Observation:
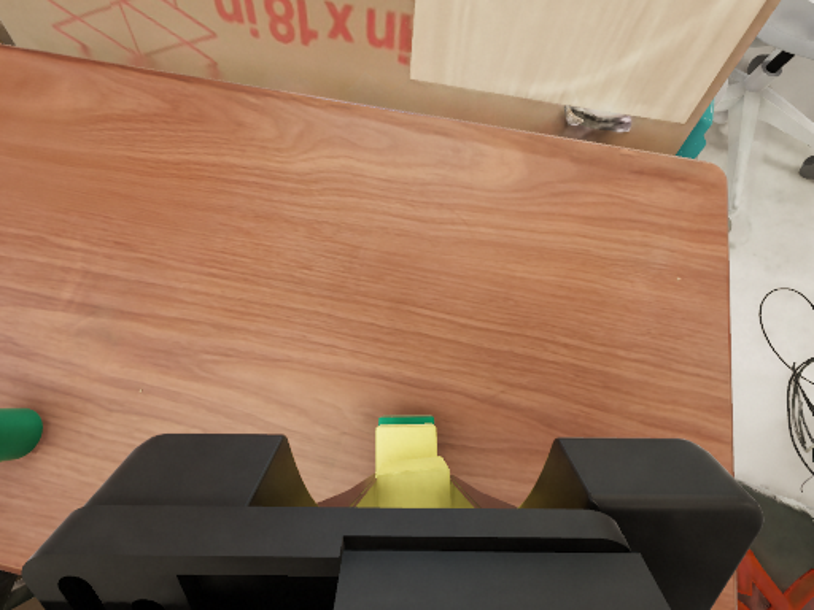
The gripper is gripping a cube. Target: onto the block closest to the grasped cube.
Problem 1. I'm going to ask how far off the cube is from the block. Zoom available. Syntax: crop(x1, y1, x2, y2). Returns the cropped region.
crop(270, 360, 520, 610)
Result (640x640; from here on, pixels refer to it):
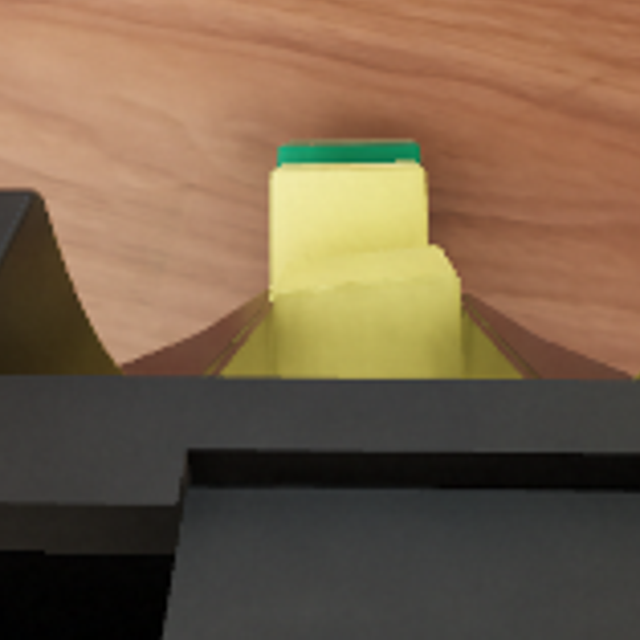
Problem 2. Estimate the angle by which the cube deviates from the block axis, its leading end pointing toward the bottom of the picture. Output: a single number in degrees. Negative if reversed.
-1
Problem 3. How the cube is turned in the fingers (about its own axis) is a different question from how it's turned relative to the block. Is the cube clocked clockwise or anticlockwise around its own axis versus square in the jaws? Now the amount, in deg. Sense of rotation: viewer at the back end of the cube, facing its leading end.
Anticlockwise, 5°
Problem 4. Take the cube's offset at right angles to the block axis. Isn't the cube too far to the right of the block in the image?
Yes
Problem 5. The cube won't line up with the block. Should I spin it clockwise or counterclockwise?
Spin it 4° clockwise.
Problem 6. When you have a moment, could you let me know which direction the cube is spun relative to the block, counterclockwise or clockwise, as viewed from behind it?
Counterclockwise
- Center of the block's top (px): (351, 347)
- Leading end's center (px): (368, 343)
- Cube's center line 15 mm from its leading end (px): (369, 368)
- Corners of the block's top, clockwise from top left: (270, 169), (426, 166), (440, 543), (268, 546)
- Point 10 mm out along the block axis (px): (351, 363)
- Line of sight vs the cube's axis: 13°
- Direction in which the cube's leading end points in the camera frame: [0.01, 0.24, 0.97]
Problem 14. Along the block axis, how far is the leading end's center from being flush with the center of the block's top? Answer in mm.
Hard to tell when looking along the axis: roughly 0 to 16 mm. A look from the side would help.
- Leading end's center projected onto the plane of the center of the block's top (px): (368, 341)
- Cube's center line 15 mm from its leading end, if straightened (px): (369, 367)
